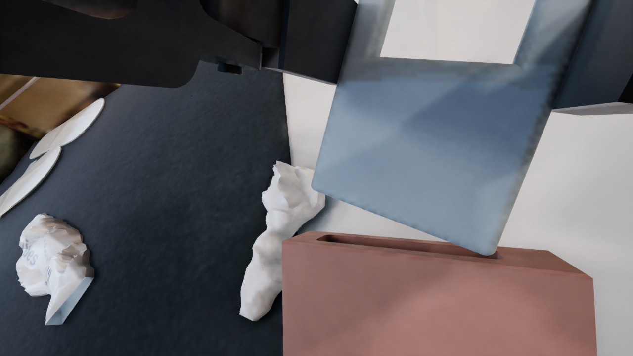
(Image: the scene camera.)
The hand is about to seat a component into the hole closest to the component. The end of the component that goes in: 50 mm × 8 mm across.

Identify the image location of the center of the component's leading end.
(386, 216)
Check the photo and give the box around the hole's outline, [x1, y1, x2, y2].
[314, 234, 505, 260]
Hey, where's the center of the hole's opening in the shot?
(396, 244)
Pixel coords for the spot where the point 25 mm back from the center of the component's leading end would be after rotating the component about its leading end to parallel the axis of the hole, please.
(384, 128)
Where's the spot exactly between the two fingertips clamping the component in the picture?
(440, 53)
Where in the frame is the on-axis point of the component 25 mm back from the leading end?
(414, 129)
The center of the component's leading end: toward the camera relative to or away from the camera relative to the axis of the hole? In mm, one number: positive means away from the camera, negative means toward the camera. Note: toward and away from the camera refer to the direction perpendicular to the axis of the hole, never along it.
-8.9
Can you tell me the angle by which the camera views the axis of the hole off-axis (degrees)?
76
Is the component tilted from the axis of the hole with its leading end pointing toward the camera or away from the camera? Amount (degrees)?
5° away
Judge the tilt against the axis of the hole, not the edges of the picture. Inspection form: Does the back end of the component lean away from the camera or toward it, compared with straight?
The back end leans 5° toward the camera.
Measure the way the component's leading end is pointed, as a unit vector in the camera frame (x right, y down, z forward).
[-0.25, 0.96, 0.15]
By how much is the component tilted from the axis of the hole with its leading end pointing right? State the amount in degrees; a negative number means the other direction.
-18
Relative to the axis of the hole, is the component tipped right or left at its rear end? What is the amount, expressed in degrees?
18° right
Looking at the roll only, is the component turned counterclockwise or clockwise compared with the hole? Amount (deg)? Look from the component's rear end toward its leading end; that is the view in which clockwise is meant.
2° clockwise
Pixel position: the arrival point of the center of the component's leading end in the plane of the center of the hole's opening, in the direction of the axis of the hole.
(387, 251)
